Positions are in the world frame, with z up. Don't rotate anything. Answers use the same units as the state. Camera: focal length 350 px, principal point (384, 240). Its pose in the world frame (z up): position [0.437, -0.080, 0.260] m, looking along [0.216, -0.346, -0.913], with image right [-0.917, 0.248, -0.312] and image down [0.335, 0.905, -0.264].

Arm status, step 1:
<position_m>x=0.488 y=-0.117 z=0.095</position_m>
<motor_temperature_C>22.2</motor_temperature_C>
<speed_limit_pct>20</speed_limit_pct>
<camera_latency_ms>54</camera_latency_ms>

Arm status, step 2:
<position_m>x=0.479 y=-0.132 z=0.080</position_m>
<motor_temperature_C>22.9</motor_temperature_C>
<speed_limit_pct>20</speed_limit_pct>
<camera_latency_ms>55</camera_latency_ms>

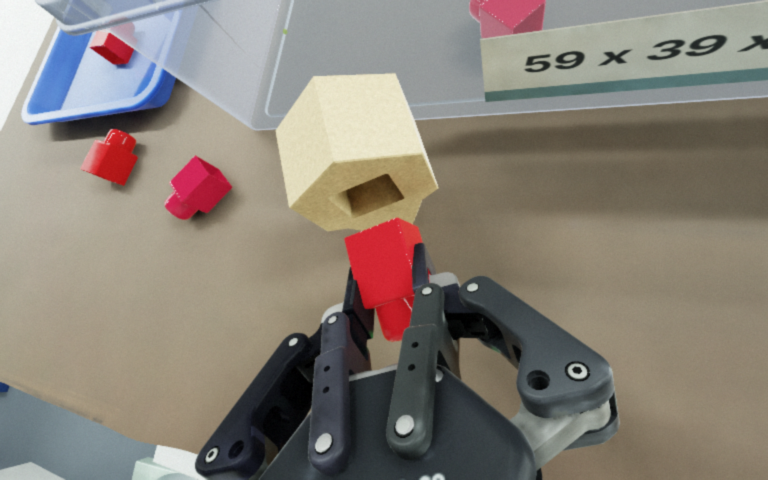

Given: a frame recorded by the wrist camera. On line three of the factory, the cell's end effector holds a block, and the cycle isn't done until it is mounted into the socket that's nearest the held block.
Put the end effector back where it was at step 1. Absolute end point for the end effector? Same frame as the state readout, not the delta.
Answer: x=0.488 y=-0.117 z=0.095

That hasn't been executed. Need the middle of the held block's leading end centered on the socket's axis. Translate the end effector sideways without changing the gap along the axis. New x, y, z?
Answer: x=0.482 y=-0.132 z=0.078

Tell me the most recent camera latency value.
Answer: 55 ms

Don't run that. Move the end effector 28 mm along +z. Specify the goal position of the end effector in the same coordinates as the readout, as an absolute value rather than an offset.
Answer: x=0.479 y=-0.132 z=0.108
